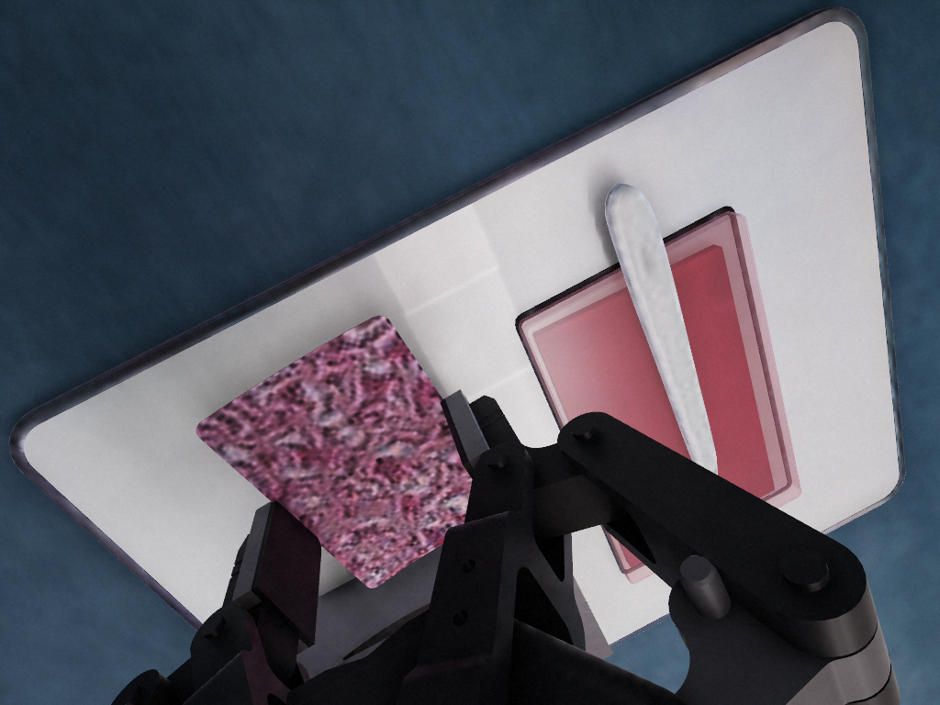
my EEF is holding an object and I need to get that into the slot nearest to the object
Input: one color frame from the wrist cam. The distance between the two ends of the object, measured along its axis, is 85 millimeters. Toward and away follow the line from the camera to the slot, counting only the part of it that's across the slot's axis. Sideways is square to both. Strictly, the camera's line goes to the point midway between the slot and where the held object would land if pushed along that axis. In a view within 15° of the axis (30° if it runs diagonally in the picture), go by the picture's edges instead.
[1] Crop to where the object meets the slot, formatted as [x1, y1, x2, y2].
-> [230, 175, 760, 705]
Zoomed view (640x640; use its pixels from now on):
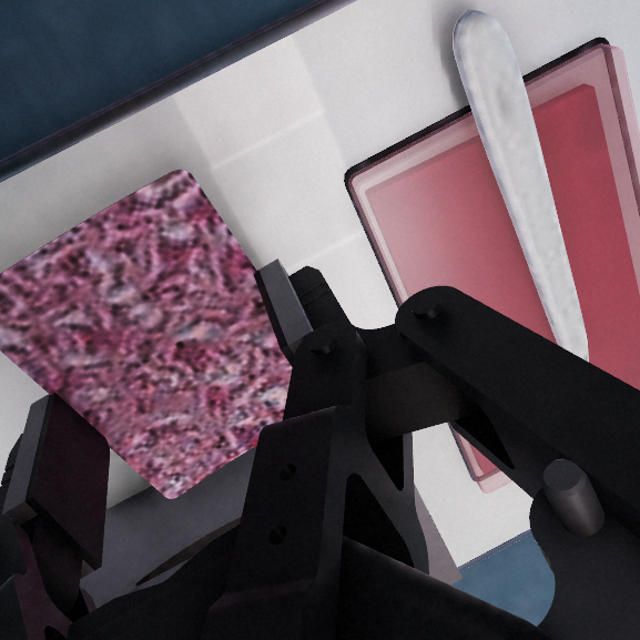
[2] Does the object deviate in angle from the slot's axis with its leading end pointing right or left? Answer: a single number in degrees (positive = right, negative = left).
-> 6
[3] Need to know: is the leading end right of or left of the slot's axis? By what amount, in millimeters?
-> Right, 18.9 mm
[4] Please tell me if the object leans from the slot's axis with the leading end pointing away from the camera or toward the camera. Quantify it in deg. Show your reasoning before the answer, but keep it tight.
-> If it were straight, the object would be seen about 48° from end-on
It's seen about 42° from end-on
Its back end leans 48 - 42 = 6° toward the camera, so its leading end points away from the camera
Final answer: Away, 6°
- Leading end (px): x=257, y=448
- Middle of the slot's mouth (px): x=227, y=530
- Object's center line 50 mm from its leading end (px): x=159, y=337
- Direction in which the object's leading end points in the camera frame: [0.43, 0.71, 0.56]
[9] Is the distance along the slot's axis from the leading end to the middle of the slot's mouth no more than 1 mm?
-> No
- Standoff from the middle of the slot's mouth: 15.6 mm
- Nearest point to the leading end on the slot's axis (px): x=201, y=496
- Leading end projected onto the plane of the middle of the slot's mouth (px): x=280, y=483
